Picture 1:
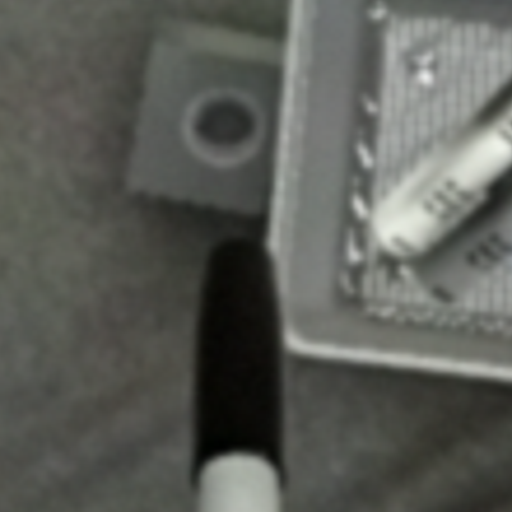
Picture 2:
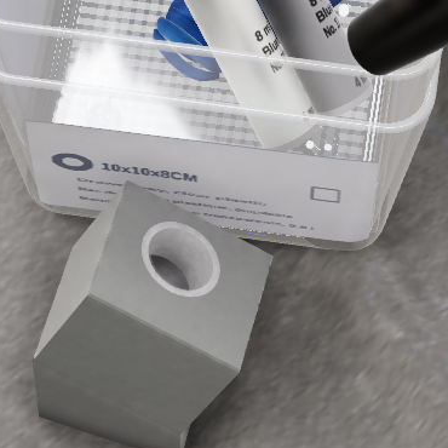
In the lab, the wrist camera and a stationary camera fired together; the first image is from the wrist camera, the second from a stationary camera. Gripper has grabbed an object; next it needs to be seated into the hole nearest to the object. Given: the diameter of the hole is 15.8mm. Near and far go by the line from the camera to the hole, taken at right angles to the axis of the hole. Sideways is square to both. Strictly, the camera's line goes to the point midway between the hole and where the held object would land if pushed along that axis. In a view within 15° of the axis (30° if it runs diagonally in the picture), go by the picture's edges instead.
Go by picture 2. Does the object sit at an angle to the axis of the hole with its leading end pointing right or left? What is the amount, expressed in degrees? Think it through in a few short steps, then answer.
Leading end at (366, 48)
10 mm back along its center line: (402, 27)
If it were straight, that would be at (390, 20)
The difference has a component of 13.5 px right
At about 5.05 px/mm, that's 13.5 / 5.05 = 2.7 mm
Its tail end leans asin(2.7 / 10) = 16° that way, so its leading end points left
Final answer: left, 16°
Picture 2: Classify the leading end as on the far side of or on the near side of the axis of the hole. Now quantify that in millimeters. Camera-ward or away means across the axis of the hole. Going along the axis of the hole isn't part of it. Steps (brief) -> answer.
Picture 2: leading end at (366, 48), hole at (180, 259)
Picture 1: leading end at (240, 261), hole at (224, 127)
Let g be the gap along the axis, d the offset away from picture 2's camera, and s the offset to the right in picture 2
s ≈ 0.5 mm
In picture 2 it looks 56.1 mm out along the axis: 0.66 g + 0.75 d = 56.1
In picture 1 it looks 2.9 mm across the axis (right is positive): 0.87 d - 0.49 s = 2.9
Solving: g = 80.9 mm, d = 3.6 mm
Final answer: far side, 3.6 mm
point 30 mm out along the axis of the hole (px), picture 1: (224, 165)
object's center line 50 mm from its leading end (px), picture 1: (238, 471)
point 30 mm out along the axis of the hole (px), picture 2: (242, 188)
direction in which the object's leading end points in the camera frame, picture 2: [-0.69, 0.38, 0.62]
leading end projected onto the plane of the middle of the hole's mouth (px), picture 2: (190, 251)
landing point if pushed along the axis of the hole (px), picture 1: (237, 136)
